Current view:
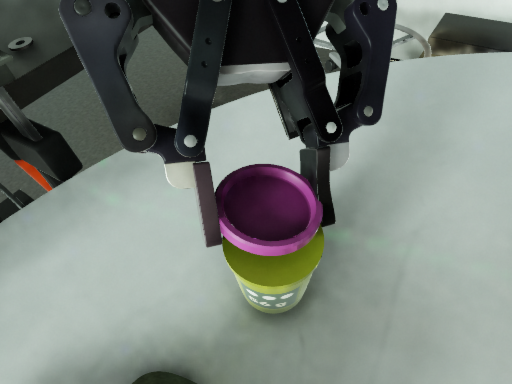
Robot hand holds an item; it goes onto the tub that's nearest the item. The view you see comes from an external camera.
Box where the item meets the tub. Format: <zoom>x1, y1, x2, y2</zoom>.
<zoom>160, 80, 390, 310</zoom>
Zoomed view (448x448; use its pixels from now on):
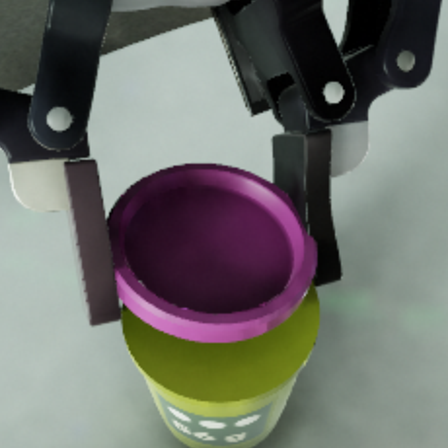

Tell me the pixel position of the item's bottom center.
(208, 251)

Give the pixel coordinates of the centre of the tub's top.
(219, 306)

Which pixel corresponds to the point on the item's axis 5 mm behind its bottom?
(210, 238)

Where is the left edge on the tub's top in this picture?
(119, 315)

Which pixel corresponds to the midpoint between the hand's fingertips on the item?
(211, 303)

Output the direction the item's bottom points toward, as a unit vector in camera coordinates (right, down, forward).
[-0.08, 0.66, 0.75]

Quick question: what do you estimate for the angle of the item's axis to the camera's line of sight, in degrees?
39°

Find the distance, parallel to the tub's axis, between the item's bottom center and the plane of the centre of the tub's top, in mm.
5.2 mm

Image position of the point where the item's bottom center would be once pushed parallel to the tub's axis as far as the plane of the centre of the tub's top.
(209, 264)

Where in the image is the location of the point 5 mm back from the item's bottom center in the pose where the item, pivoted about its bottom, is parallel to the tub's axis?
(206, 239)

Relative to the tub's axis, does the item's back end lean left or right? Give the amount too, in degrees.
right, 9°

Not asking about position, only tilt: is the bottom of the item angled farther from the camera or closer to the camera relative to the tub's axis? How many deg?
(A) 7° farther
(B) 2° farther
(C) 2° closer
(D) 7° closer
C

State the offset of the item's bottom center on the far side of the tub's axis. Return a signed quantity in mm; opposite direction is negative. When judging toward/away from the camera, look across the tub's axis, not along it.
12.2

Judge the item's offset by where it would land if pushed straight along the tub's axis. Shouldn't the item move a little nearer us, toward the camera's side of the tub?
Yes

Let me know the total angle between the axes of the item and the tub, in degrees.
10°
